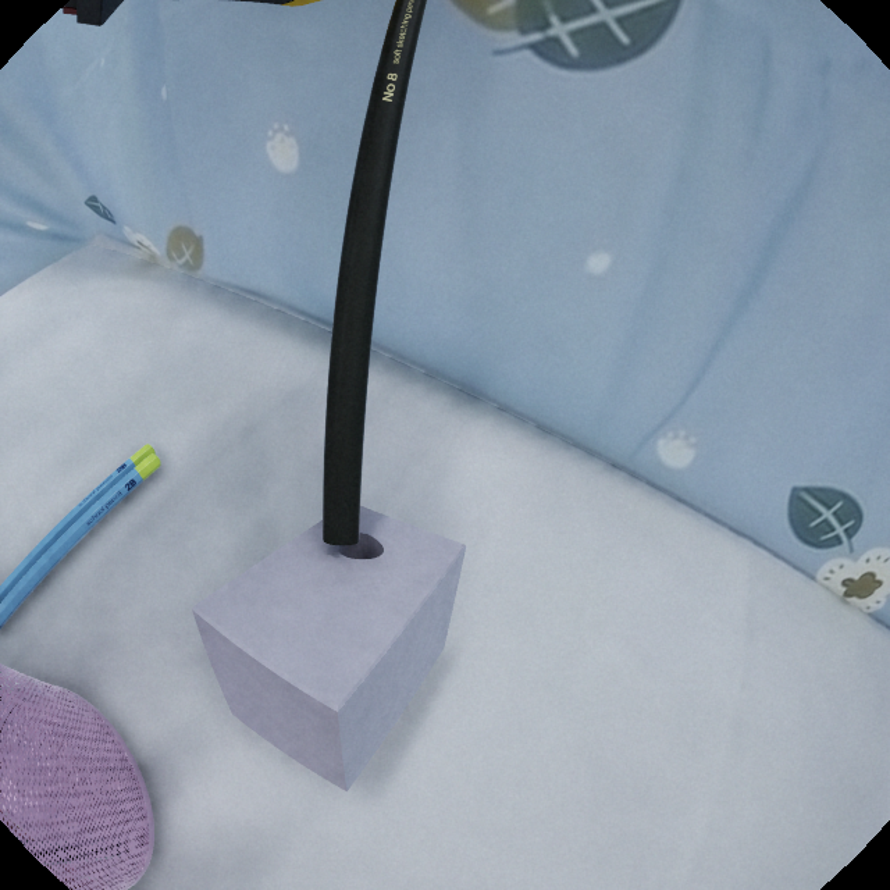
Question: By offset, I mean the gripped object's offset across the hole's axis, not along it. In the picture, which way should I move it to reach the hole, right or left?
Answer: right

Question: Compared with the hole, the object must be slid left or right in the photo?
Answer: Right

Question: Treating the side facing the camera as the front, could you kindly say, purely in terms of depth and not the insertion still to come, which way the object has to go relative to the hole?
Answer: Toward the back

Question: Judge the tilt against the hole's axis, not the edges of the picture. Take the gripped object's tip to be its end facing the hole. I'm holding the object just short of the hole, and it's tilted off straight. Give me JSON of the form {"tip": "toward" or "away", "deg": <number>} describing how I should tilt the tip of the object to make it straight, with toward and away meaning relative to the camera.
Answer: {"tip": "away", "deg": 10}

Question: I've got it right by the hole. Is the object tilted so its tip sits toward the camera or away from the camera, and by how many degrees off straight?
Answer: Tip toward the camera, 10°

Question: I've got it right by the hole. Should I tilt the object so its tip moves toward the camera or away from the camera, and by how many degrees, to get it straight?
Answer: Tip away from the camera, 10°
